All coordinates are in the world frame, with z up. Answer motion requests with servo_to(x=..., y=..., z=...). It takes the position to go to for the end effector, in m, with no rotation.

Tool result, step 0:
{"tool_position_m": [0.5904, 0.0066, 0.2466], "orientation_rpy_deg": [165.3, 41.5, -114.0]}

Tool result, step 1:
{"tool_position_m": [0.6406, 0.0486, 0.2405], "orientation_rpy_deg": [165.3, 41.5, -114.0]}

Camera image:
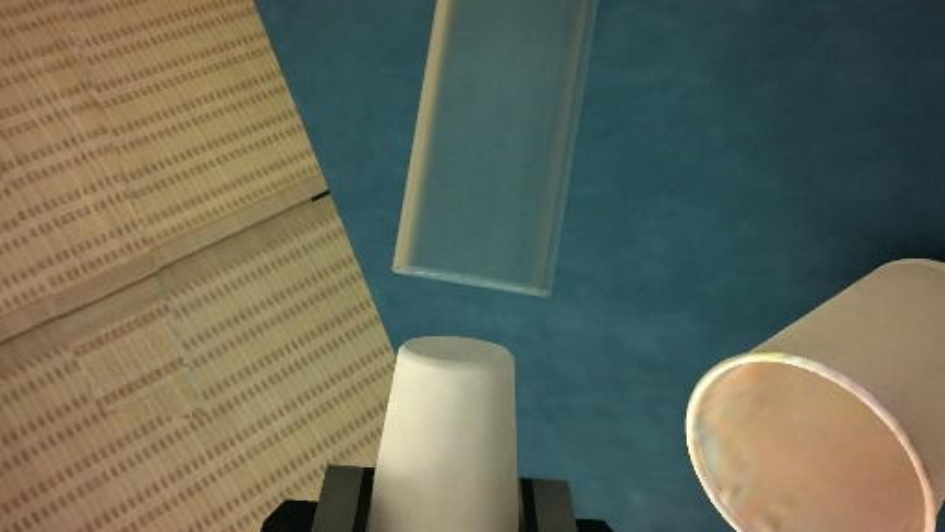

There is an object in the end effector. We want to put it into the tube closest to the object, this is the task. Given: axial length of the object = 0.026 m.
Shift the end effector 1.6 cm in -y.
servo_to(x=0.6406, y=0.0326, z=0.2405)
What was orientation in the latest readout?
[165.3, 41.5, -114.0]
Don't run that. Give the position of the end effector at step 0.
[0.5904, 0.0066, 0.2466]
